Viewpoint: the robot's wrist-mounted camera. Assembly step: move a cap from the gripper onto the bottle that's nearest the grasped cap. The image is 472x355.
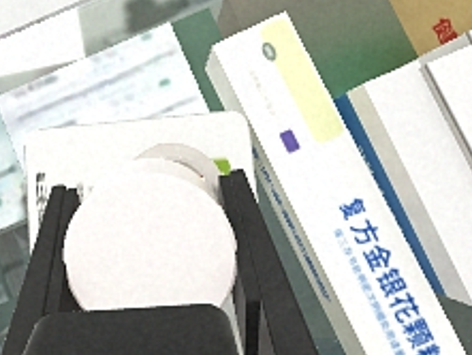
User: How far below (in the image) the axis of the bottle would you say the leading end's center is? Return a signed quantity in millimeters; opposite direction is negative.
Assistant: 8.9
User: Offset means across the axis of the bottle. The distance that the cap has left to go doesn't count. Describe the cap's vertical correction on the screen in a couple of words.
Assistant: Move it up
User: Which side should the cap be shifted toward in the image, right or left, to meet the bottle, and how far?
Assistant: Right, 6.4 mm
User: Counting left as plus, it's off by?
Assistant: 6.4 mm
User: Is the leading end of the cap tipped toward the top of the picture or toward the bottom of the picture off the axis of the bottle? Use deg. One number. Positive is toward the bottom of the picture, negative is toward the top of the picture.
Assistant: -11.2
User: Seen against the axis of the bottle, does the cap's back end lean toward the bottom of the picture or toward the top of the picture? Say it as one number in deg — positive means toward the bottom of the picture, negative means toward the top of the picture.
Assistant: 11.2
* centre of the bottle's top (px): (172, 196)
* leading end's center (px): (151, 228)
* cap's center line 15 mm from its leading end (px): (150, 244)
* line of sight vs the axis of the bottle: 1.1 degrees
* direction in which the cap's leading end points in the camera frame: [0.08, -0.09, 0.99]
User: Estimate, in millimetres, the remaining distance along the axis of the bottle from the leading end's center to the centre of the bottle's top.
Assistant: Unclear when looking along the axis: probably 9 to 26 mm. A look from the side would help.
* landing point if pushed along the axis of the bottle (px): (153, 223)
